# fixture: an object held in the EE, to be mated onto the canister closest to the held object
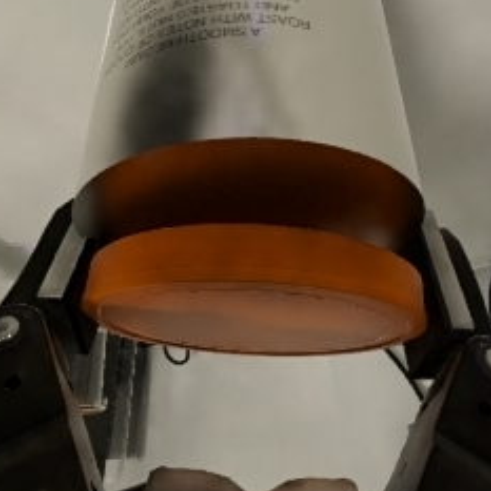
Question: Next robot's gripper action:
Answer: Tilt the object's tail end 4 degrees right, pivoting on its leading end. Move the object 0.10 cm left and 1.62 cm towards the camera. Then guide it straight on.
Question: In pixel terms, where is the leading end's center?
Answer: (257, 289)
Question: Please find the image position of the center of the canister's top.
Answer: (252, 236)
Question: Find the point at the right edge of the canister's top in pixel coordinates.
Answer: (416, 233)
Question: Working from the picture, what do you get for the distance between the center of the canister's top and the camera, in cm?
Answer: 9.7 cm
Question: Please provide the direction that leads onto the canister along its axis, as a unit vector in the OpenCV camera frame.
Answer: [-0.03, -0.89, 0.46]
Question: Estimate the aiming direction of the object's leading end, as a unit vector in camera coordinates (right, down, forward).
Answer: [0.04, -0.89, 0.46]
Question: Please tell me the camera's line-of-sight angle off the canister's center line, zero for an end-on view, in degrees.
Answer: 67 degrees
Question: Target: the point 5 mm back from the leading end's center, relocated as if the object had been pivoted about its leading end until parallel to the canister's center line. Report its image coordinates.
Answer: (257, 310)
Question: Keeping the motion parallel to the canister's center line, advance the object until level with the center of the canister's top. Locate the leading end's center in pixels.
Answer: (256, 262)
